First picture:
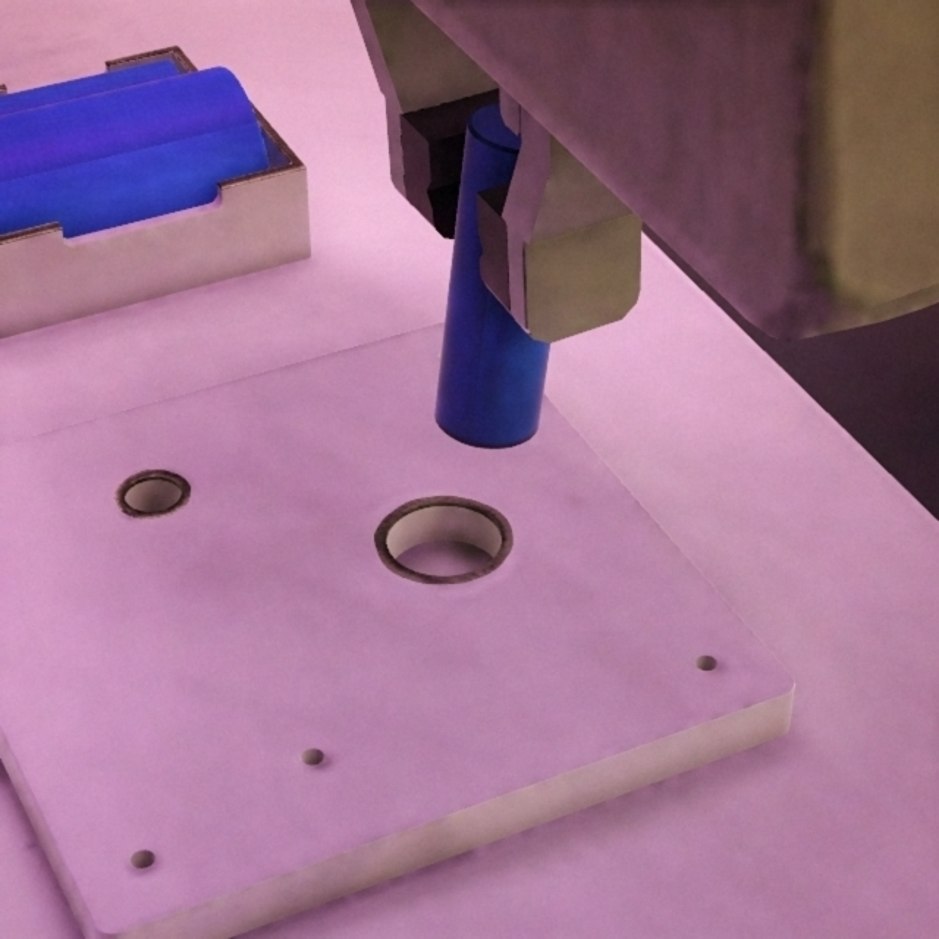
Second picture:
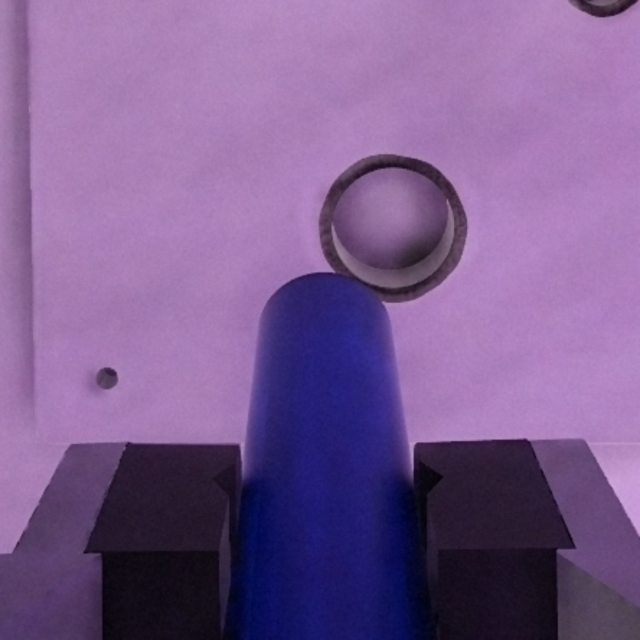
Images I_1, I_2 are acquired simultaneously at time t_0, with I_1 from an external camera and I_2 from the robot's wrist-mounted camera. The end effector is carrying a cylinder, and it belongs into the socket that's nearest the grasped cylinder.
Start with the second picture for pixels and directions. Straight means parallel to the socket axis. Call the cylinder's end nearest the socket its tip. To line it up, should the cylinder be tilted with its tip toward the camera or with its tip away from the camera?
Tilt it 7° with its tip away from the camera.

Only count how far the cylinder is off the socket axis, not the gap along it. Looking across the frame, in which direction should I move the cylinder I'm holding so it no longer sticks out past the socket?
To the right.

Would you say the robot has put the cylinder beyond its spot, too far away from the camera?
Yes

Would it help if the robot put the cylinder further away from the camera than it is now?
No
